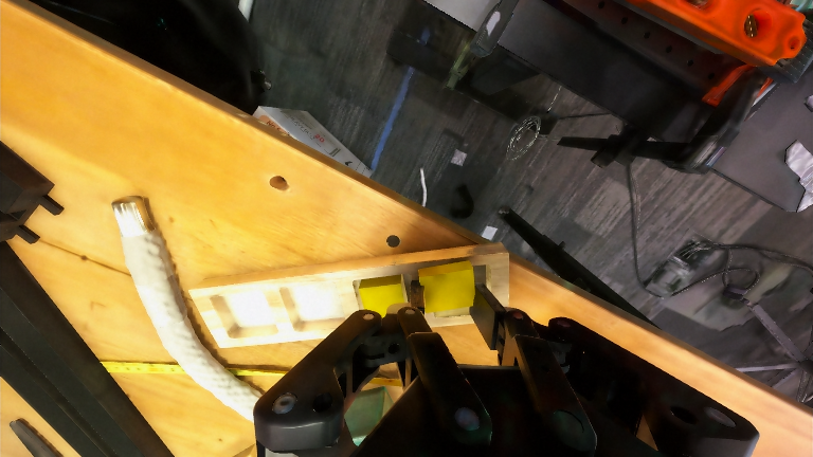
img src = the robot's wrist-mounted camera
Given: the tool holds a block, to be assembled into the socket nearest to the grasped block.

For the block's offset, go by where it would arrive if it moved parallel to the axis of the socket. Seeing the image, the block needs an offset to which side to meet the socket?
The right
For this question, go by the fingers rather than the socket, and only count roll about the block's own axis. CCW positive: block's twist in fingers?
+14°
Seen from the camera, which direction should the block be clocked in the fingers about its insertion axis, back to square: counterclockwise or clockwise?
clockwise
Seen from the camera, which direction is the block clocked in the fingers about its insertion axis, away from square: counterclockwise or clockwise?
counterclockwise
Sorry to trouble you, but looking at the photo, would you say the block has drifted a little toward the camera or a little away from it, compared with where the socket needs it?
toward
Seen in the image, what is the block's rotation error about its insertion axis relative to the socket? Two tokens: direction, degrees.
anticlockwise 3
